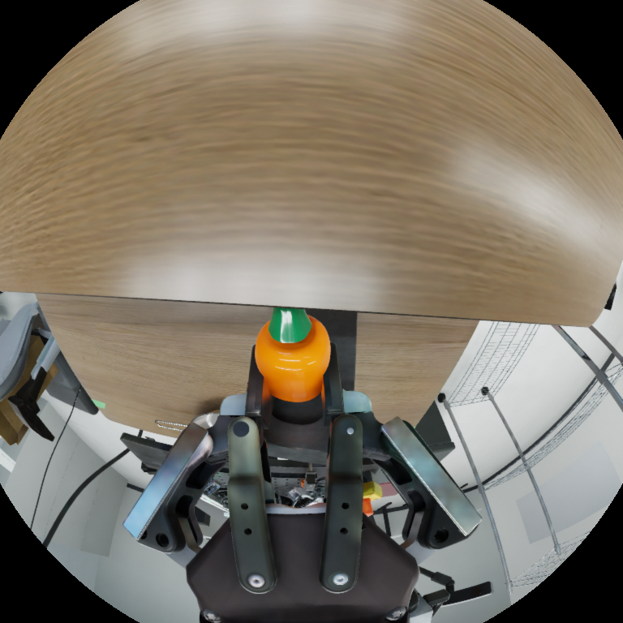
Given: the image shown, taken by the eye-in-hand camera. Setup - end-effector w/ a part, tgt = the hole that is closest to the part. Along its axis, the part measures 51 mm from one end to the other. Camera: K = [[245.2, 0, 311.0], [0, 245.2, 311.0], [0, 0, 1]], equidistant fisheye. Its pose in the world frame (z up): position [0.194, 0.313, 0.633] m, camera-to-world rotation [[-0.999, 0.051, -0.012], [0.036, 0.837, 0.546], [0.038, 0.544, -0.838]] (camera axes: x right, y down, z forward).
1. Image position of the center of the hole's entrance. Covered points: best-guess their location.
(298, 399)
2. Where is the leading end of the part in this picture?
(295, 376)
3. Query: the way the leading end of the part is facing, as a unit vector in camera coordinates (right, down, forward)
[0.01, 0.71, 0.70]
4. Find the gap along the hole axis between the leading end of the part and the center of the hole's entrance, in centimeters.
2.5
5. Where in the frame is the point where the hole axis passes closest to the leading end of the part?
(295, 372)
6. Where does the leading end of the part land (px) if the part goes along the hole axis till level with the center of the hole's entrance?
(298, 403)
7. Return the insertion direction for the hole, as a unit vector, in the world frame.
[0.00, 1.00, 0.00]
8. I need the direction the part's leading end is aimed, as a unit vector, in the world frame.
[0.01, 0.98, -0.20]
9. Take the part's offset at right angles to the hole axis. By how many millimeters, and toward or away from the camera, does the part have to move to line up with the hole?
3 mm away from the camera.
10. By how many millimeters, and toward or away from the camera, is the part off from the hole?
3 mm toward the camera.
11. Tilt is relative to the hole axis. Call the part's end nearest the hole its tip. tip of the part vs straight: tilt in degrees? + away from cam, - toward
+11.7°
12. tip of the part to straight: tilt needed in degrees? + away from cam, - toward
-11.7°
